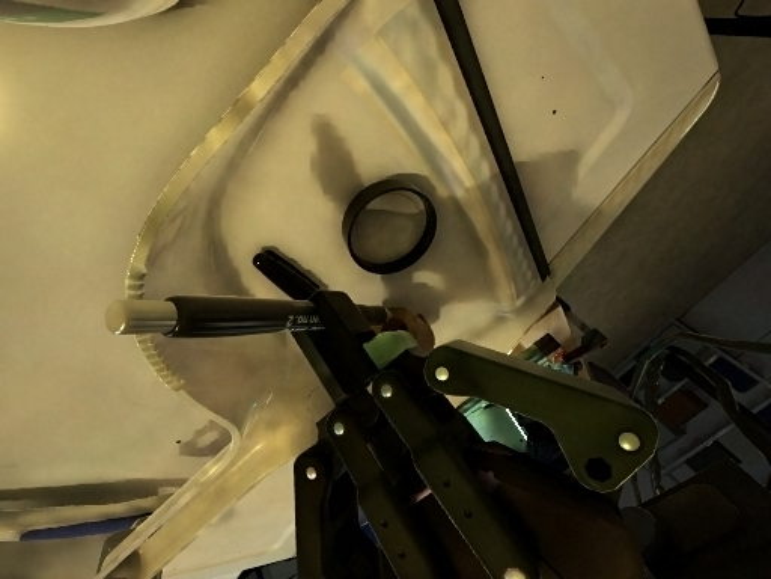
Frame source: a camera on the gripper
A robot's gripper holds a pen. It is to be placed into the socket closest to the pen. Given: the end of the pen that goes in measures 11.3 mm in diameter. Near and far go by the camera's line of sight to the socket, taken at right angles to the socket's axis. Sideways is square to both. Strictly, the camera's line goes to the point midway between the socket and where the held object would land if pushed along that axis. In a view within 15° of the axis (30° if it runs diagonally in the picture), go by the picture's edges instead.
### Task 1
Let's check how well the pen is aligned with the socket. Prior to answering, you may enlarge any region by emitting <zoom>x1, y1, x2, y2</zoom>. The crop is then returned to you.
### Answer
<zoom>310, 220, 470, 380</zoom>
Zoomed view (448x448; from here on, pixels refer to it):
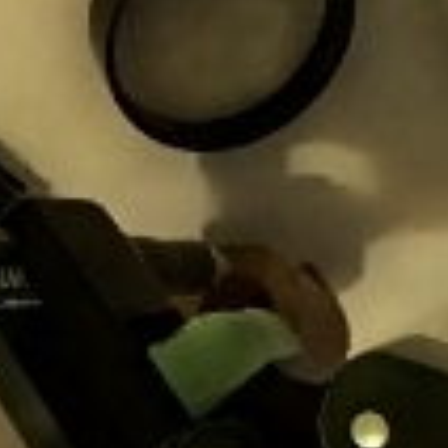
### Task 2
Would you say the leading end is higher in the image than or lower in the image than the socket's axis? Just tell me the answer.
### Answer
higher
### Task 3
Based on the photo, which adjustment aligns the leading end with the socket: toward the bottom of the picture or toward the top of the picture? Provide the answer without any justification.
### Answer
down
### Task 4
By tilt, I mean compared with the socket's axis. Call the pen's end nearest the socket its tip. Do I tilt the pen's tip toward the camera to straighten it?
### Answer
Yes.
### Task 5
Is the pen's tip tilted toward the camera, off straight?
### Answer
No.
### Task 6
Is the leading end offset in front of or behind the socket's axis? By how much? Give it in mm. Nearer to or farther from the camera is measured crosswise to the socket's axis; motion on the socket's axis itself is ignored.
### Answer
behind, 5.4 mm
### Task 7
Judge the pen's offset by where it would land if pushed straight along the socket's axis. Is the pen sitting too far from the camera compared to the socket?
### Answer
Yes
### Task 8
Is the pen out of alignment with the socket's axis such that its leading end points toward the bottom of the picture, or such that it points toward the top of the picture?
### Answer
up
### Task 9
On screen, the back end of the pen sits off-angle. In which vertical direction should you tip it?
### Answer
Up
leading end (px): (225, 267)
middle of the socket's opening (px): (235, 310)
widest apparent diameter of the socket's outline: 79 px
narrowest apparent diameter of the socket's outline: 72 px
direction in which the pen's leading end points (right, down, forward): [0.38, 0.07, 0.92]
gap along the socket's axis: 3.2 mm
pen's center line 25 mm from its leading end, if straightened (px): (178, 238)
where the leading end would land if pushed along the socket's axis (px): (231, 270)
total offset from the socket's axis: 9.1 mm
